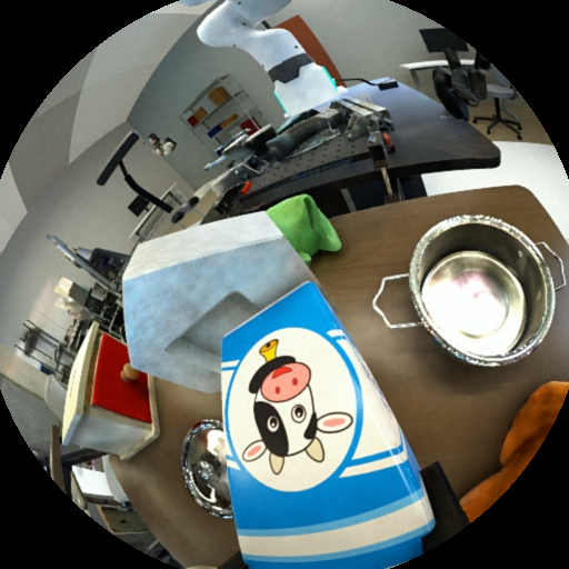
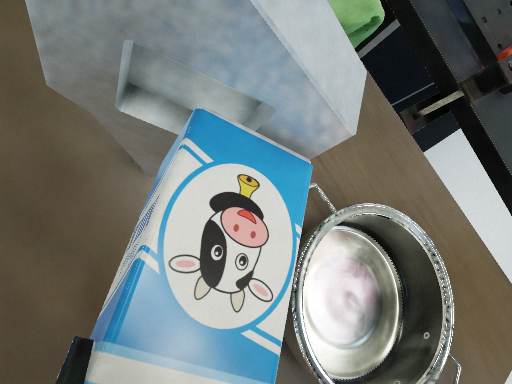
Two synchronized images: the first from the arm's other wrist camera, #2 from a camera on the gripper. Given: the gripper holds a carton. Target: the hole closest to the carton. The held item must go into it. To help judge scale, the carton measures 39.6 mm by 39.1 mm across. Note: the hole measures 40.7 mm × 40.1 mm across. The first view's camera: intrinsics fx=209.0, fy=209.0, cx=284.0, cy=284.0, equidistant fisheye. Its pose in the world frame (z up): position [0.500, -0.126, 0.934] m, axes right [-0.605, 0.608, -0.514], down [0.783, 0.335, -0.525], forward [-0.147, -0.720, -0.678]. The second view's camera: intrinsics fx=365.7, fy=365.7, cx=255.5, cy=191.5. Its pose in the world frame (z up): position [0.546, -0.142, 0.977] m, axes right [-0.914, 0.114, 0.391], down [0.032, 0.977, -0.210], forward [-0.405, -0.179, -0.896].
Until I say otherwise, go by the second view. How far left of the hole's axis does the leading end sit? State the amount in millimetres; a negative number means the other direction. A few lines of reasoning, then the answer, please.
Leading end at (234, 158), hole at (187, 109)
Gap along the axis ≈ 4.3 mm
Pushed straight in, it lands at (237, 147)
Its miss has a component of 58.5 px right
Scale that way ≈ 3.23 px/mm
Offset = 58.5 / 3.23 = 18.1 mm
So: -18.1

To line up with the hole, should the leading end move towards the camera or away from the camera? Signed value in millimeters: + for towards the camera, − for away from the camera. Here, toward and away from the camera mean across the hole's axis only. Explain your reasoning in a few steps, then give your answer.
The second view: leading end at (234, 158), hole at (187, 109)
The first view: leading end at (290, 336), hole at (231, 344)
Let g be the gap along the axis, d the offset away from the second view's camera, and s the offset to the right in the second view
s ≈ 18.1 mm
In the second view it looks 9.6 mm out along the axis: 0.89 g + 0.46 d - 0.04 s = 9.6
In the first view it looks 22.9 mm across the axis (right is positive): 0.72 d + 0.69 s = 22.9
Solving: g = 4.1 mm, d = 14.5 mm
So: +14.5

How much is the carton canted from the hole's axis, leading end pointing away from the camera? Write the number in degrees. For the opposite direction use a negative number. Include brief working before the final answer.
If it were straight, the carton would be seen about 67° from end-on
It's seen about 57° from end-on
Its rear end leans 67 - 57 = 10° towards the camera, so its leading end points away from the camera
So: +10

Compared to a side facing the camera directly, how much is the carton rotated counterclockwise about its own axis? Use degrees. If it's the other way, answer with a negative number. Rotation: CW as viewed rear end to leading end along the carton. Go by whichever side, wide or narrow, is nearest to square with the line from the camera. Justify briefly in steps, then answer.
Across its leading end, its midline runs from (179, 133) to (283, 182)
Square to the camera, that would run from (177, 141) to (289, 175)
So it's rolled about 15° clockwise
So: -15

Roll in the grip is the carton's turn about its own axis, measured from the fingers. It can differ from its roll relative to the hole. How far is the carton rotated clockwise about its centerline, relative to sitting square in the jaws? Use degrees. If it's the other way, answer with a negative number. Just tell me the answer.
+1

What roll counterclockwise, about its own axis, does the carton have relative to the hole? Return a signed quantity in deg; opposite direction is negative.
-1

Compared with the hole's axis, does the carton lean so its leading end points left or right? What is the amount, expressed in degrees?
right, 1°

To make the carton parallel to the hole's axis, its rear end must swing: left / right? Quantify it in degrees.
right, 1°

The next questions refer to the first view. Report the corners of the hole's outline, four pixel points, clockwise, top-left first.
(161, 350), (234, 288), (296, 335), (231, 377)

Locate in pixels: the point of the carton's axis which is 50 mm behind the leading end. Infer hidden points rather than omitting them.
(331, 464)

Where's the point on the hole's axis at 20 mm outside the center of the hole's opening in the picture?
(242, 389)

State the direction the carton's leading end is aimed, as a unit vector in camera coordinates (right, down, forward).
[-0.20, -0.54, 0.82]

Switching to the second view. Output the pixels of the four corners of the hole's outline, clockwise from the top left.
(123, 35), (279, 109), (228, 155), (114, 108)

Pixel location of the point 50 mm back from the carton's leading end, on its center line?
(188, 310)

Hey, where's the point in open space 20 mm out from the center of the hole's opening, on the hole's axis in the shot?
(166, 170)

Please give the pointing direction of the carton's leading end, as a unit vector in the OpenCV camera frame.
[0.22, -0.85, 0.48]

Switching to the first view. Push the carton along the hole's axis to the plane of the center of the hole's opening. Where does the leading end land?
(286, 327)
